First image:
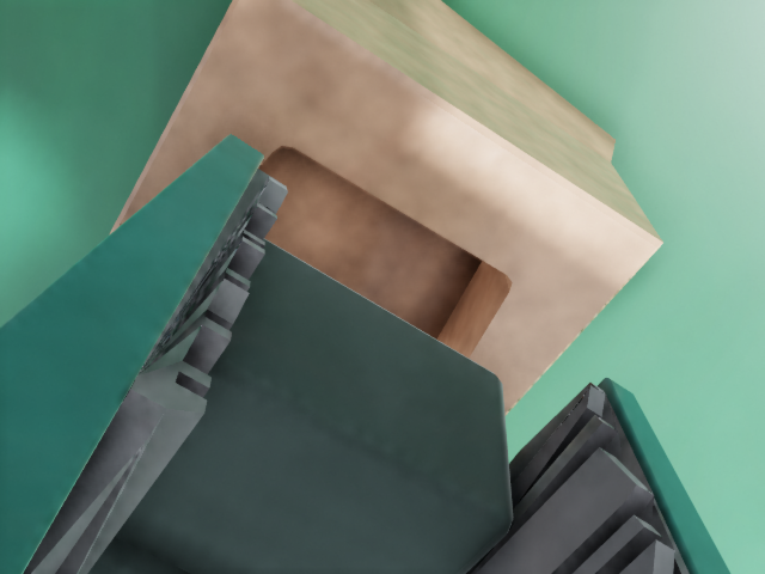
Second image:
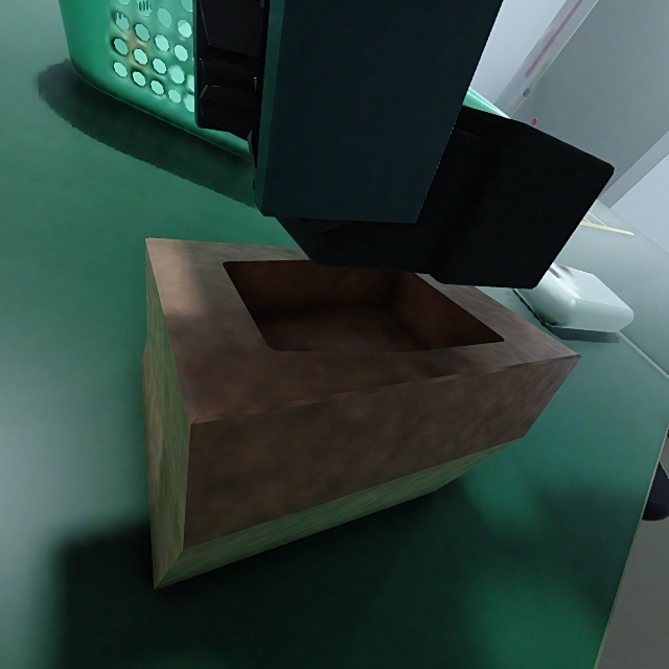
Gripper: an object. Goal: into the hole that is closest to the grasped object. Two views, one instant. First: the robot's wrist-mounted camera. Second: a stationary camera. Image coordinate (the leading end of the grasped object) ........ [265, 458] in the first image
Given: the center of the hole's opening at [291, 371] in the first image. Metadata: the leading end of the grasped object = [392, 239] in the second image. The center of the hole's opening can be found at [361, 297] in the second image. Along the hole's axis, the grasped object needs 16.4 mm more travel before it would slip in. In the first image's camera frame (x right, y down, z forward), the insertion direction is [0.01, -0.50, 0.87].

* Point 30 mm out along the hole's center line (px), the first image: [265, 513]
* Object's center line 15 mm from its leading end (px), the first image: [241, 539]
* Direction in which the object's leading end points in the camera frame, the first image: [0.08, -0.49, 0.87]
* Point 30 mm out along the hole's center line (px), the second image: [398, 179]
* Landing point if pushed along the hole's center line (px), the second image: [372, 297]
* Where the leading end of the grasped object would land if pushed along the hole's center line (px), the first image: [279, 387]
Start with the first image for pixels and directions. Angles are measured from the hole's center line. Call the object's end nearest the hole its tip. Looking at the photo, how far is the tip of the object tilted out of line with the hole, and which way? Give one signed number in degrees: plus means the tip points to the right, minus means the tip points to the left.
4°
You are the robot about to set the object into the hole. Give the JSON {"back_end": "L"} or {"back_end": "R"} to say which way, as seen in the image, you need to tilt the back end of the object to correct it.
{"back_end": "R"}
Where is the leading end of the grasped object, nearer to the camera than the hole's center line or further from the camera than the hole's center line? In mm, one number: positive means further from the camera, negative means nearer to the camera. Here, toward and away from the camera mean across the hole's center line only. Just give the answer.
+3.6
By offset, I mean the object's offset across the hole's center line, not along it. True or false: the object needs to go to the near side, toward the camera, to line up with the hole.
True
